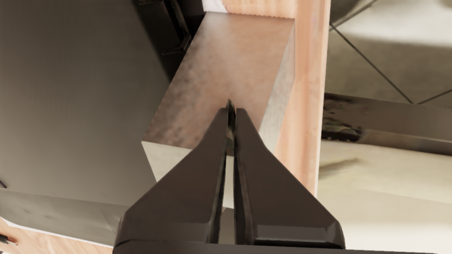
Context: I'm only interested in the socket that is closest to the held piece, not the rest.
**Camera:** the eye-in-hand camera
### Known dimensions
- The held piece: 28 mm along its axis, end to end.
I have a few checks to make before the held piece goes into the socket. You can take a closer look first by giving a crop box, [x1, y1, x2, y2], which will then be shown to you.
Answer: [160, 50, 280, 170]
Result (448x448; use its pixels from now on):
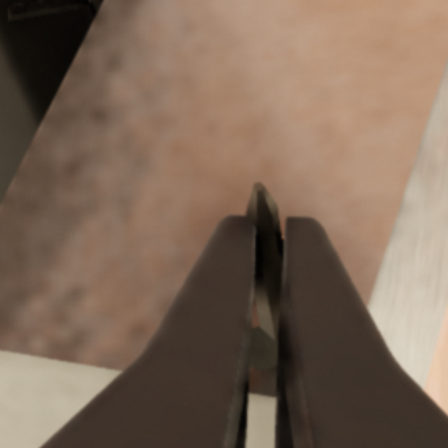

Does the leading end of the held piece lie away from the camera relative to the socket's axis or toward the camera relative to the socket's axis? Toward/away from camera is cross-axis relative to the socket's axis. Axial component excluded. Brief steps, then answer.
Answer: Leading end at (281, 322), socket at (266, 346)
Gap along the axis ≈ 1.5 mm
Pushed straight in, it lands at (282, 331)
Its miss has a component of 12.4 px away from the camera
Scale that way ≈ 7.4 px/mm
Offset = 12.4 / 7.4 = 1.7 mm
=> Away

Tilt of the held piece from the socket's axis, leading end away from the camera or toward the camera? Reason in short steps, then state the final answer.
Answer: If it were straight, the held piece would be seen about 39° from end-on
It's seen about 27° from end-on
Its rear end leans 39 - 27 = 12° toward the camera, so its leading end points away from the camera
=> Away

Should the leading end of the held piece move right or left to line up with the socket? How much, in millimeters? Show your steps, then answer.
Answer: Leading end at (281, 322), socket at (266, 346)
Gap along the axis ≈ 1.5 mm
Pushed straight in, it lands at (282, 331)
Its miss has a component of 18.3 px right
Scale that way ≈ 9.55 px/mm
Offset = 18.3 / 9.55 = 1.9 mm
=> Left, 1.9 mm
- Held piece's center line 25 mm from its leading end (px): (260, 202)
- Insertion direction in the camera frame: [0.11, 0.64, 0.76]
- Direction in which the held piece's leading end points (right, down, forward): [0.09, 0.46, 0.88]
